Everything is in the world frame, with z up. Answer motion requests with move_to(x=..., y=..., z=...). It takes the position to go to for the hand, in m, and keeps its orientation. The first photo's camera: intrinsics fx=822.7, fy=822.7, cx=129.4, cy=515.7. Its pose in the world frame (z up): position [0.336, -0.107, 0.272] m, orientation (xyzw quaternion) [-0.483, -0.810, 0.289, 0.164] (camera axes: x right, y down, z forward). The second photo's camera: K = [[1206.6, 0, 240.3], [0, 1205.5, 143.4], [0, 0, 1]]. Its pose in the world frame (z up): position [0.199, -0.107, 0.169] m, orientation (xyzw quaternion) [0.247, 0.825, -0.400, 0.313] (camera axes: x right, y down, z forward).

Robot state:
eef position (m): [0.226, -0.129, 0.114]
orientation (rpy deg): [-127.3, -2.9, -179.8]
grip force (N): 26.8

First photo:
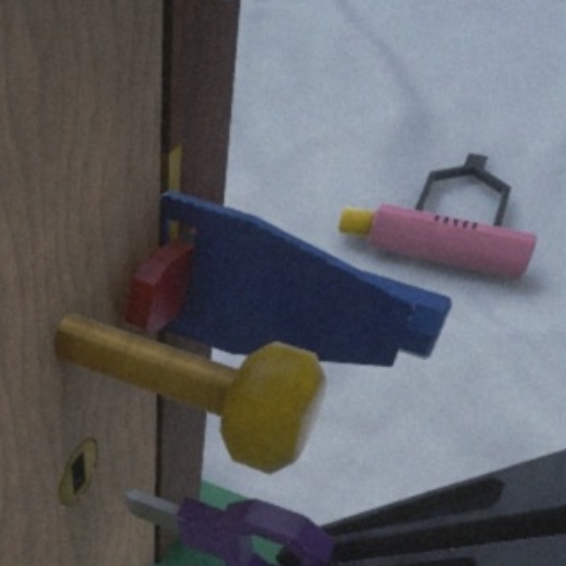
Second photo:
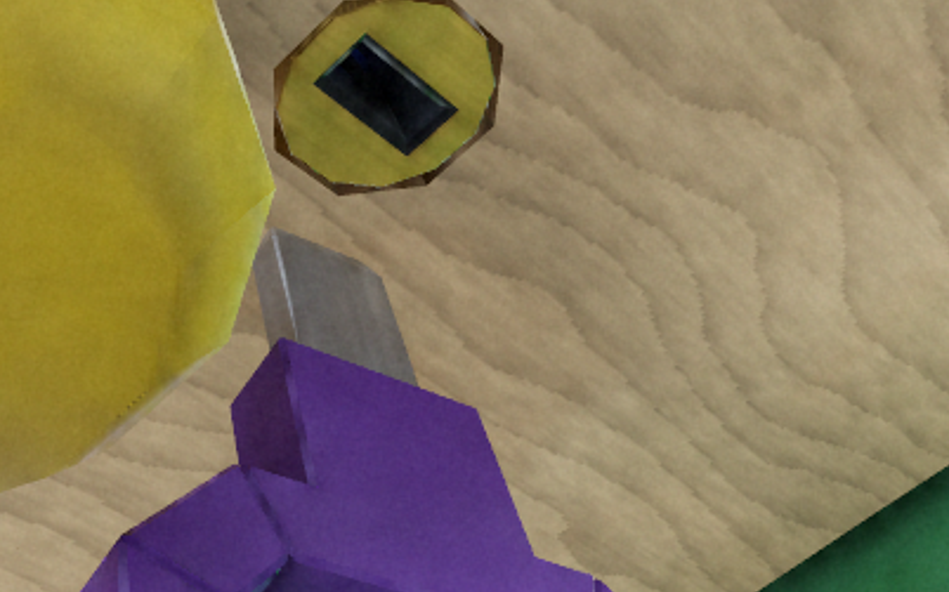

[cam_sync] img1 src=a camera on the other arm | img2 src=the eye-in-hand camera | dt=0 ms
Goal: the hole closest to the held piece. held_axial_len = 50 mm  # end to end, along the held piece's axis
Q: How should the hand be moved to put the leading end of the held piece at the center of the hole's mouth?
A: move_to(x=0.219, y=-0.147, z=0.107)

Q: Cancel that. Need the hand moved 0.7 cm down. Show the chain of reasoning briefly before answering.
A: Now at [0.226, -0.129, 0.114]
Move by [0.000, 0.000, -0.007]
x: 0.226 + 0.000 = 0.226
y: -0.129 + 0.000 = -0.129
z: 0.114 - 0.007 = 0.107
Answer: move_to(x=0.226, y=-0.129, z=0.107)
